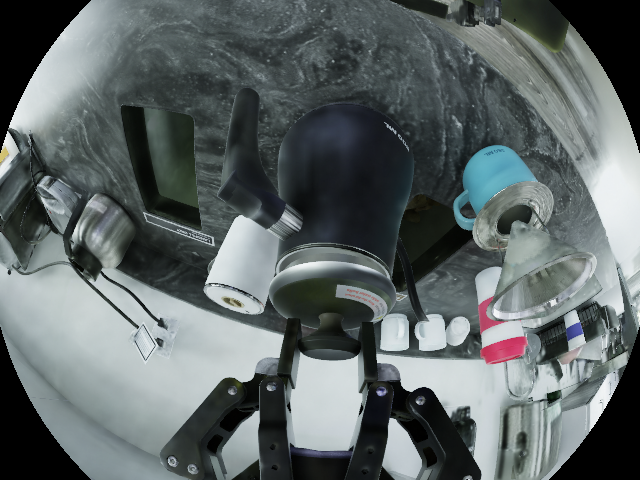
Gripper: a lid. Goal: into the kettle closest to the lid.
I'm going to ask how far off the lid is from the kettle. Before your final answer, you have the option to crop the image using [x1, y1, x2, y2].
[220, 190, 430, 400]
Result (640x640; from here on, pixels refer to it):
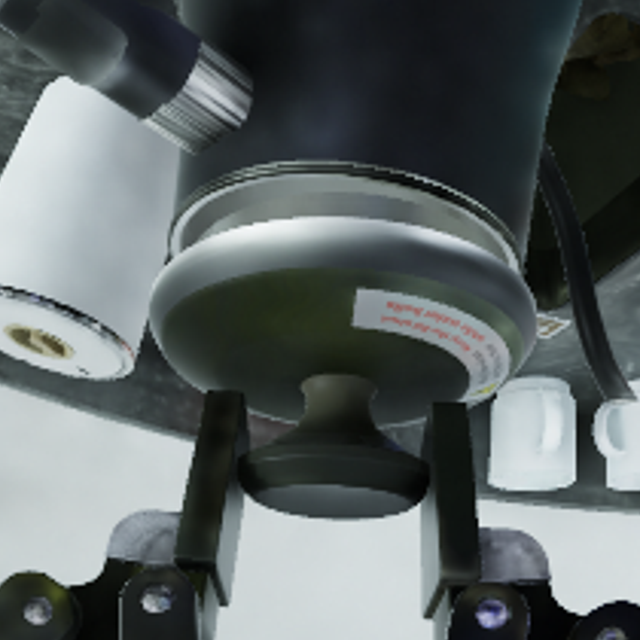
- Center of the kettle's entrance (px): x=343, y=281
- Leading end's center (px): x=344, y=289
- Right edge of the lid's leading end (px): x=498, y=297
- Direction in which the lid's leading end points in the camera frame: [0.07, -0.74, 0.67]
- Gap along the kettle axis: 4.1 mm
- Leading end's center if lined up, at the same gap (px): x=341, y=297
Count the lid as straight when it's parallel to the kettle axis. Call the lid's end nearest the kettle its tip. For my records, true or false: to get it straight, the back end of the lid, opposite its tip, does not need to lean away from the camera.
False
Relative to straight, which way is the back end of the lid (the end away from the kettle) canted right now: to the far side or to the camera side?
Camera side
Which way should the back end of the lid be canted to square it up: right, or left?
It should be canted left.
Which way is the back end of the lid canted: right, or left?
It's canted right.
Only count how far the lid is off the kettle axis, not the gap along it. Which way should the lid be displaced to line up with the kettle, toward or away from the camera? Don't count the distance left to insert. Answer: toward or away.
away
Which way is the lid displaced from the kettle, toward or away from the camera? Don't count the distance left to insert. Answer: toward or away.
toward
